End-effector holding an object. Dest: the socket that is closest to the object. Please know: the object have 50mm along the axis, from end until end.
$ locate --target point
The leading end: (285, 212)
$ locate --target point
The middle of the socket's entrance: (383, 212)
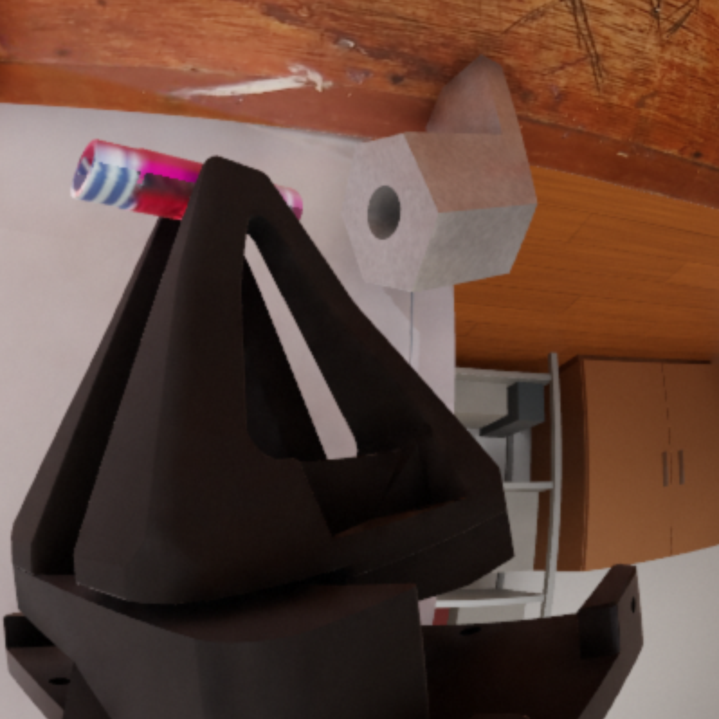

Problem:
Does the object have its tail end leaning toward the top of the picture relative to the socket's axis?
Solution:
yes

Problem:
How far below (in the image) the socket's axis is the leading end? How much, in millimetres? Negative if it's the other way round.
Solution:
-2.0

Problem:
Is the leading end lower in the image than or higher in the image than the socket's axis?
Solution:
higher

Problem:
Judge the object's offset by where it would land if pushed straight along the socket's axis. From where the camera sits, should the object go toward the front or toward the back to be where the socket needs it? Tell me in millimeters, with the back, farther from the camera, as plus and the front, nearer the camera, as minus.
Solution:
+2.9 mm

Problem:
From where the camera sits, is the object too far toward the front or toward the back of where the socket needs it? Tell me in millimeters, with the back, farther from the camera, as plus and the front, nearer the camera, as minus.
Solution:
-2.9 mm

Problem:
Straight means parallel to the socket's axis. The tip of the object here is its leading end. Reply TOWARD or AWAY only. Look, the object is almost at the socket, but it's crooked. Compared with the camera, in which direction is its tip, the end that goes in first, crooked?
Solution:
AWAY

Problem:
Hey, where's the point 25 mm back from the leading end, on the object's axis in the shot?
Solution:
(195, 192)

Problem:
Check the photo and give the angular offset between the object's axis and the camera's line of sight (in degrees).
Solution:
49

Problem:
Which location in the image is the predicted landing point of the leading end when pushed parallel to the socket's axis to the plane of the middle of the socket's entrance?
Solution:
(388, 204)

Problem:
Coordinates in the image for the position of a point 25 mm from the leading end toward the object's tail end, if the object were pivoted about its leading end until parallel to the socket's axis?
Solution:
(181, 220)

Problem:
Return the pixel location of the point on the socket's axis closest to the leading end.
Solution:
(281, 221)
